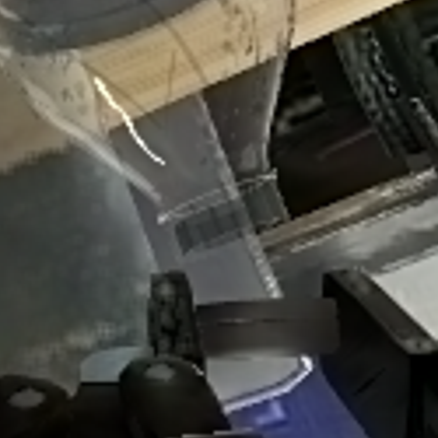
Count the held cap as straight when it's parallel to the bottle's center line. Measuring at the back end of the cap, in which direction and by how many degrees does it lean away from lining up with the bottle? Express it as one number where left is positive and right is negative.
+17°
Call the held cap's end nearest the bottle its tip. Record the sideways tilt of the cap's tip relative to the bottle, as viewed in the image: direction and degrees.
Right, 17°
